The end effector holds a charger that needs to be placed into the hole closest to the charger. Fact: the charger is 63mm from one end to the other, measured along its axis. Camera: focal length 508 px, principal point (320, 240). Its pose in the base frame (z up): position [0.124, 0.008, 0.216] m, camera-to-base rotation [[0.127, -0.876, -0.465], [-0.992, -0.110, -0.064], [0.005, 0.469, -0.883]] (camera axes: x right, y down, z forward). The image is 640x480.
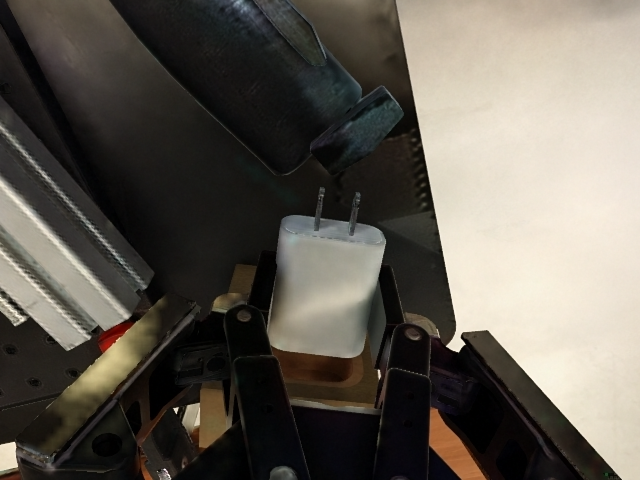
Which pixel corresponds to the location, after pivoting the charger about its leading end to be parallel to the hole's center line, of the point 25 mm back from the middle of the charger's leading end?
(322, 286)

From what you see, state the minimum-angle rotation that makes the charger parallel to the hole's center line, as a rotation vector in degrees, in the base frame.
[0, -7, 1]

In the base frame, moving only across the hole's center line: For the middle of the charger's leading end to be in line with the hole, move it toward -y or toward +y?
+y

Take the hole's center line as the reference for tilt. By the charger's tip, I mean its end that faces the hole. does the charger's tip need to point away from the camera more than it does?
yes

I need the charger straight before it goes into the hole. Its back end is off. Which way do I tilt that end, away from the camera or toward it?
Toward the camera.

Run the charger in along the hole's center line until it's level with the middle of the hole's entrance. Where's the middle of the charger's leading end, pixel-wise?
(310, 366)

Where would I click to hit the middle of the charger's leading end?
(314, 338)

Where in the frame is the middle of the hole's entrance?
(306, 358)

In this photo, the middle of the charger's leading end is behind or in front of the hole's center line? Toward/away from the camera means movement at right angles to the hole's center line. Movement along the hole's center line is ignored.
in front

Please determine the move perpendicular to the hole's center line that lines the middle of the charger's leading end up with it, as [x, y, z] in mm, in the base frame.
[0.0, 1.9, -4.1]

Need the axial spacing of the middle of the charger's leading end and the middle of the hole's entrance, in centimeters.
1.44 cm

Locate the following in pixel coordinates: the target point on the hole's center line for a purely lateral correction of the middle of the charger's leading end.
(310, 331)

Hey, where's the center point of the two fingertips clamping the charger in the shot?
(322, 274)

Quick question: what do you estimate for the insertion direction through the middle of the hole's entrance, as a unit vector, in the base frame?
[-1.00, 0.00, 0.00]

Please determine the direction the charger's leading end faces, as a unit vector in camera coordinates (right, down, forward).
[-0.15, 0.92, 0.36]

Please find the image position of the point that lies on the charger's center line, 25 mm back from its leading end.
(324, 283)
